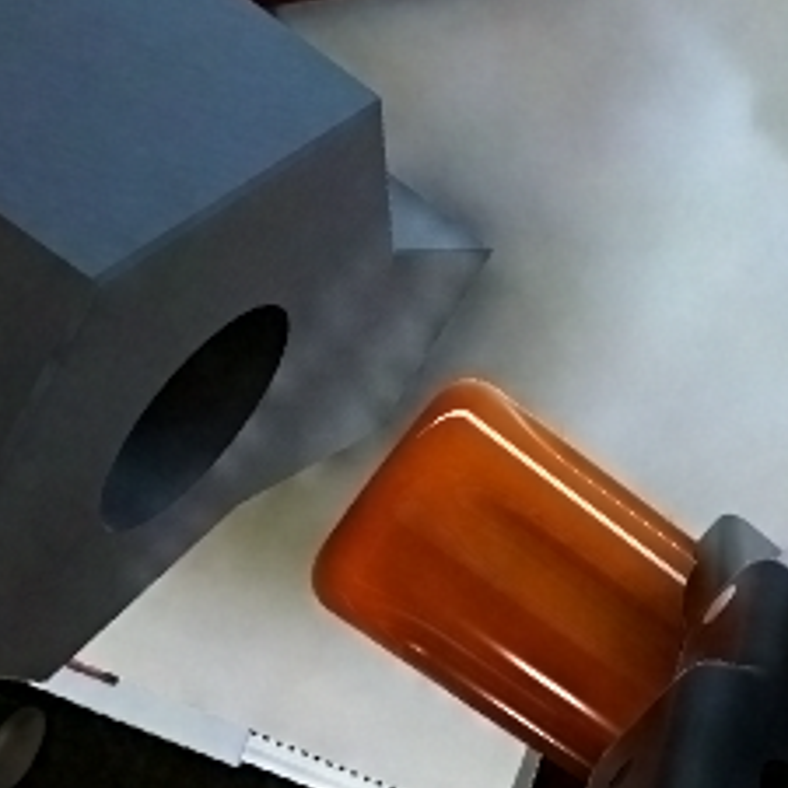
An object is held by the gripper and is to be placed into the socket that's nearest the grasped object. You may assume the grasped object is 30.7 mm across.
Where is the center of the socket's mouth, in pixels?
[200, 419]
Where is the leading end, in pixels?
[378, 473]
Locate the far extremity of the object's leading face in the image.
[380, 478]
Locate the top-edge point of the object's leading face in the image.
[455, 372]
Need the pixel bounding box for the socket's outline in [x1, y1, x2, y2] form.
[100, 304, 288, 531]
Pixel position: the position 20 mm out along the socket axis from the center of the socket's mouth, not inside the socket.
[343, 520]
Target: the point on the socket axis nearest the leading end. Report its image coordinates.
[354, 528]
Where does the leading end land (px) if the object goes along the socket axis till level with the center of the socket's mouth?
[214, 356]
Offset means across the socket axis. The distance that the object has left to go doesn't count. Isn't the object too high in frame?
Yes
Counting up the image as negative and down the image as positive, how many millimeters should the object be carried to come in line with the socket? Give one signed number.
+6.6 mm
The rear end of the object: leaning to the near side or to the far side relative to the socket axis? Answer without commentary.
far side
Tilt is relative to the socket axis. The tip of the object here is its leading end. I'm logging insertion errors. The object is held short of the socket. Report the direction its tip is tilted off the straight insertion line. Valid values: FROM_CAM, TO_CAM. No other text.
TO_CAM
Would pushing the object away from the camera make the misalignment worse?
No
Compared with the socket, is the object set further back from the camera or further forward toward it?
Further forward
